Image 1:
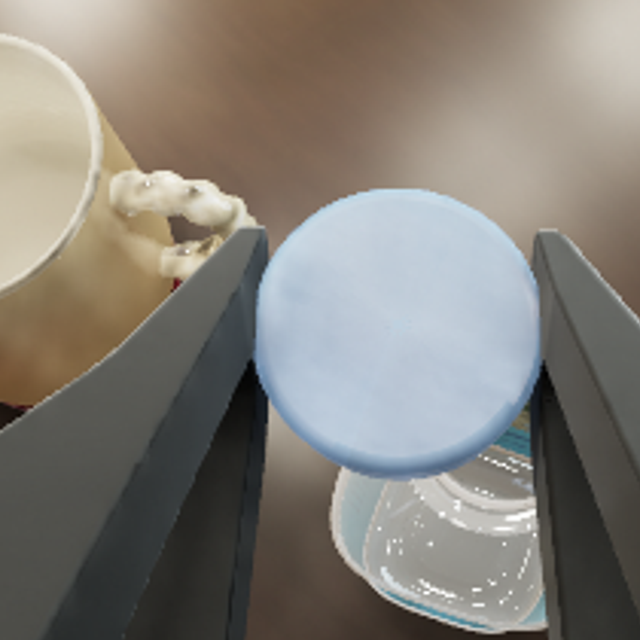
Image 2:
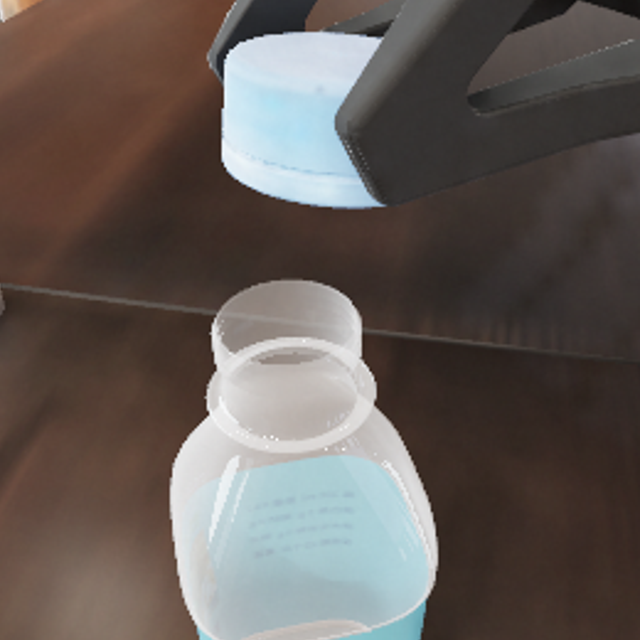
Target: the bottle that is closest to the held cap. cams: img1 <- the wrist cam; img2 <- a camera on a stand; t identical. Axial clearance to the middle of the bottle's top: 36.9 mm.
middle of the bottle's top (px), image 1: (509, 417)
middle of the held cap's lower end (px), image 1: (400, 349)
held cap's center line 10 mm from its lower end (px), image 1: (398, 335)
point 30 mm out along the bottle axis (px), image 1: (529, 361)
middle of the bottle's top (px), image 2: (286, 322)
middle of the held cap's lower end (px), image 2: (332, 163)
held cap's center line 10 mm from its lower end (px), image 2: (337, 95)
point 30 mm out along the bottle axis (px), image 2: (274, 170)
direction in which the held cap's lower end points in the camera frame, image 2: [-0.02, 0.87, 0.50]
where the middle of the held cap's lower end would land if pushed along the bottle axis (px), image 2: (338, 367)
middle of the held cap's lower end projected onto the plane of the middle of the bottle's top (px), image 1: (403, 420)
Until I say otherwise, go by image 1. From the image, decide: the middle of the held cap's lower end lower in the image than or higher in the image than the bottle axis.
lower
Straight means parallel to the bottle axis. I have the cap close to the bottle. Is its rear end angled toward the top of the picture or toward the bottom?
Bottom
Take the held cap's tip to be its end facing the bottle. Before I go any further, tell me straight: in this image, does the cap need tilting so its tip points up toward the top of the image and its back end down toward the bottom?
No
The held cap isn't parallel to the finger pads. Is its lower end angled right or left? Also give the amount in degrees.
0°
